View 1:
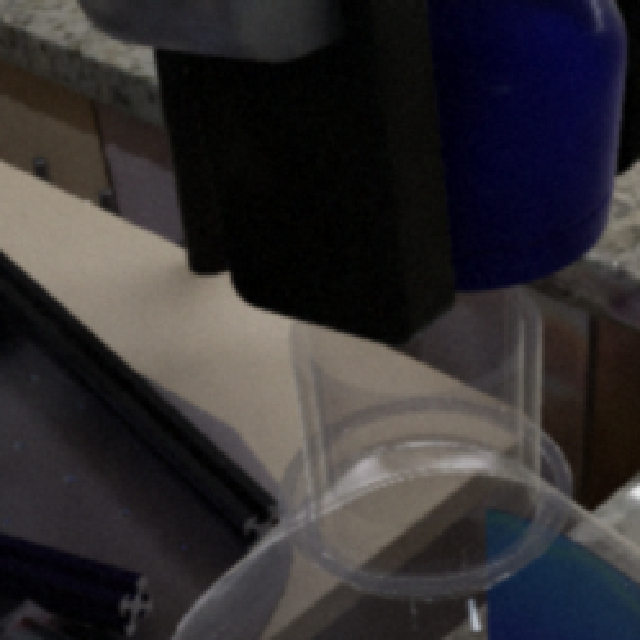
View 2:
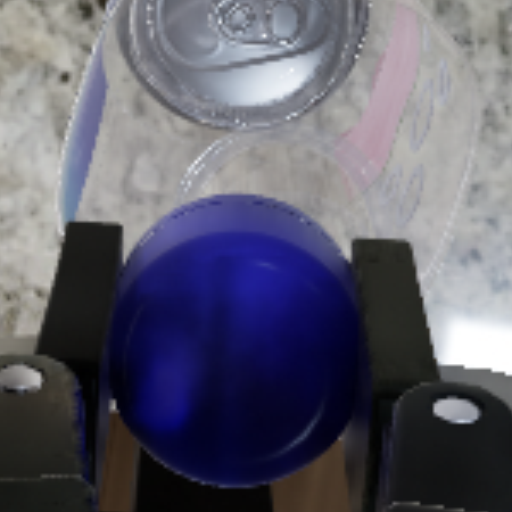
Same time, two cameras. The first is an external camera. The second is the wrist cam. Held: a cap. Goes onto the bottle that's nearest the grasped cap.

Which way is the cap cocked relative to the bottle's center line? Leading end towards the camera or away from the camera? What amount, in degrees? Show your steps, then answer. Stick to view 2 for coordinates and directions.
If it were straight, the cap would be seen about 22° from end-on
It's seen about 18° from end-on
Its back end leans 22 - 18 = 4° towards the camera, so its leading end points away from the camera
So: away, 4 deg
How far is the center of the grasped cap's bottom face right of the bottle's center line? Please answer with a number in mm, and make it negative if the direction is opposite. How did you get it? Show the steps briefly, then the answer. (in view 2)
Leading end at (236, 313), bottle at (289, 284)
Gap along the axis ≈ 10.0 mm
Pushed straight on, it lands at (234, 284)
Its miss has a component of 53.9 px left
Scale that way ≈ 7.67 px/mm
Offset = 53.9 / 7.67 = 7.0 mm
So: -7.0
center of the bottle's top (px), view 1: (414, 328)
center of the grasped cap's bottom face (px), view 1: (450, 204)
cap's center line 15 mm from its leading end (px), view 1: (457, 53)
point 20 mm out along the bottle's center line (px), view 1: (404, 139)
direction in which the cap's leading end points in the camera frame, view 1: [0.03, 0.68, 0.73]
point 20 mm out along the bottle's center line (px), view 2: (298, 346)
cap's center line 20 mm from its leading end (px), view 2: (236, 371)
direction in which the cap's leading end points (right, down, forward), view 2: [0.00, -0.08, 1.00]
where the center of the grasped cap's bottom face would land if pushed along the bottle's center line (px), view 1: (453, 293)
